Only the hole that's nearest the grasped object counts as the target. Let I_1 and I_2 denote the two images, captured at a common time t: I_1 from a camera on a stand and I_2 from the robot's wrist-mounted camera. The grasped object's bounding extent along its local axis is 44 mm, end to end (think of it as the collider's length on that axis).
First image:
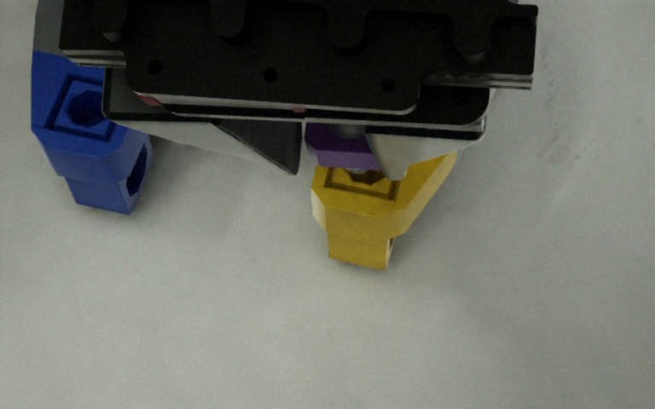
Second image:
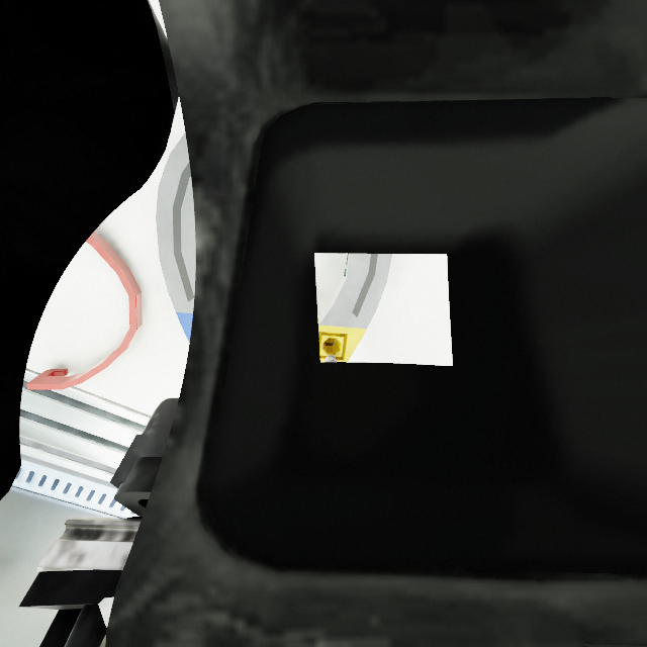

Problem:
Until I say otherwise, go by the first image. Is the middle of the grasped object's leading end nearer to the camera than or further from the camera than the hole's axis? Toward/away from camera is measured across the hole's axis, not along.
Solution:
Nearer
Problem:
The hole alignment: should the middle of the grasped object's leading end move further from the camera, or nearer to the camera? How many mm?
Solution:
Further, 4.8 mm
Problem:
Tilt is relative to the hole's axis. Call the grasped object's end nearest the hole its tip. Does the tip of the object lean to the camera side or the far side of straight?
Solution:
It leans to the far side, by 8°.
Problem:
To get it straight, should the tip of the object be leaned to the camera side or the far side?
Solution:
Lean it 8° to the camera side.
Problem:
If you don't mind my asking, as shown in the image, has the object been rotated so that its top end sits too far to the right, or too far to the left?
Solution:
Its top end sits 3° too far to the left.
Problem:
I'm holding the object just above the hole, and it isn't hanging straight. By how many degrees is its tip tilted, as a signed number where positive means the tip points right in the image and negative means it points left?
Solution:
3°
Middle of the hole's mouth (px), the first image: [367, 163]
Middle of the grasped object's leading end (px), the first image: [358, 165]
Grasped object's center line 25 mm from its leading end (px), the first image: [352, 127]
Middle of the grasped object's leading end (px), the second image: [330, 357]
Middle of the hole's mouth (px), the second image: [331, 346]
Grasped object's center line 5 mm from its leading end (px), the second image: [330, 361]
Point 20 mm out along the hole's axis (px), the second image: [334, 358]
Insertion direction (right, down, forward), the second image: [-0.06, -0.31, 0.95]
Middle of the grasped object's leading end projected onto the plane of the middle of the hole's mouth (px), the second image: [329, 352]
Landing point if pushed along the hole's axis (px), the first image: [358, 178]
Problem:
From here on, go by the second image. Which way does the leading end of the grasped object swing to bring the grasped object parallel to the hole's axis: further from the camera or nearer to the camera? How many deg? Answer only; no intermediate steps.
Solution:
Further, 8°
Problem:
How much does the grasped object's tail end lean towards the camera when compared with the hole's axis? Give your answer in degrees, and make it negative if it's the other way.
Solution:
-8
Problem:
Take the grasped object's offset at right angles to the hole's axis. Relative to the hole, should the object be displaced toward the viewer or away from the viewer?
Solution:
Toward the viewer
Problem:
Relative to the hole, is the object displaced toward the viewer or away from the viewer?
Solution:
Away from the viewer
